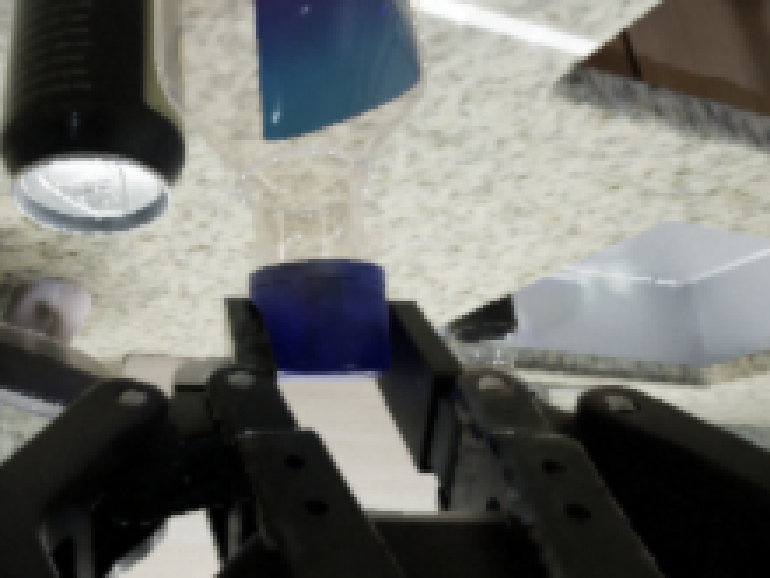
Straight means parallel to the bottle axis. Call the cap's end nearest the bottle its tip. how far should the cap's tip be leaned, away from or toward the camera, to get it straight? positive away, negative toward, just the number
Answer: +10°
